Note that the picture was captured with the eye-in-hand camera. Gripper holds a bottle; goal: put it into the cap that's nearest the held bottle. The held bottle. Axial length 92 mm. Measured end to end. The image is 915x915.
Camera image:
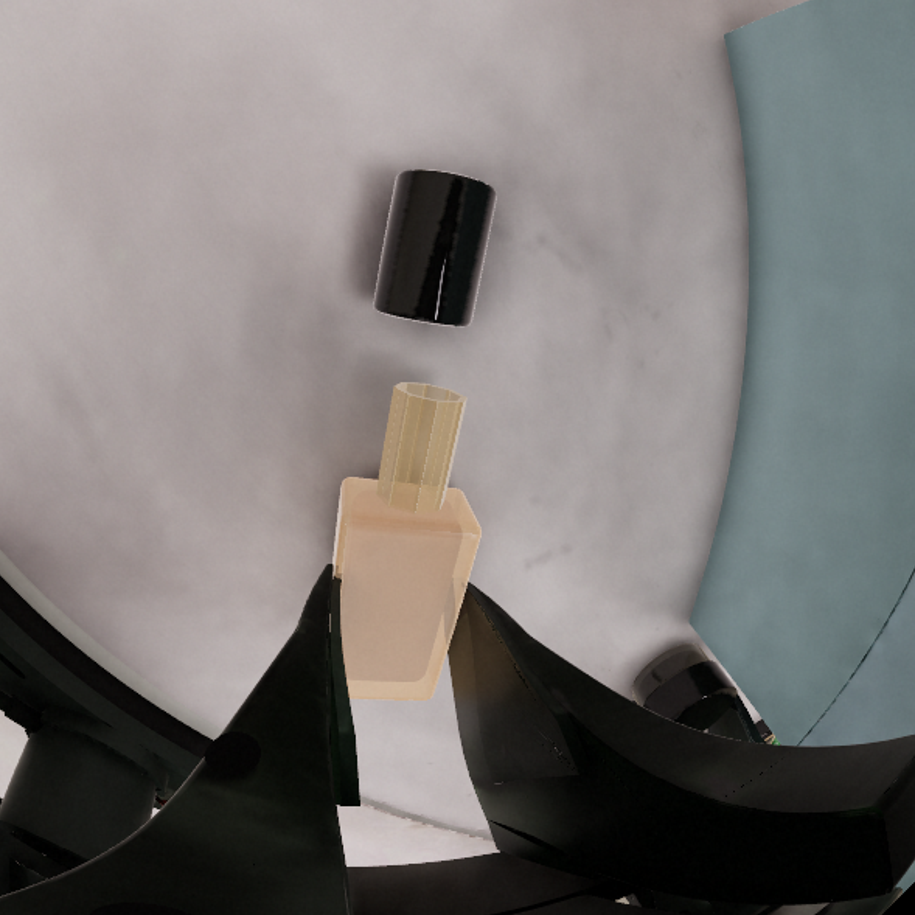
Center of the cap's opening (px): (421, 317)
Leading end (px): (431, 391)
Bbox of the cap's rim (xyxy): [380, 309, 463, 326]
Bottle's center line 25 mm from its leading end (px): (411, 492)
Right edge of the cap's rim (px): (463, 325)
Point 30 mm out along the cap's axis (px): (399, 445)
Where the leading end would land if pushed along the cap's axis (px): (444, 321)
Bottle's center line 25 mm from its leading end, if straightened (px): (413, 490)

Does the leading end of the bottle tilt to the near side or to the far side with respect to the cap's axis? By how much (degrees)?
Far side, 3°

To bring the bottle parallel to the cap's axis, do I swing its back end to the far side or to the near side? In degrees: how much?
Far side, 3°

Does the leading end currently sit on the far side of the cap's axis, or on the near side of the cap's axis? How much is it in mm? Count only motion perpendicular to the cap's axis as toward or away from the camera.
Hard to tell from this view: probably between 10.0 mm to the near side and 4.0 mm to the far side. A closer look or another angle would help.
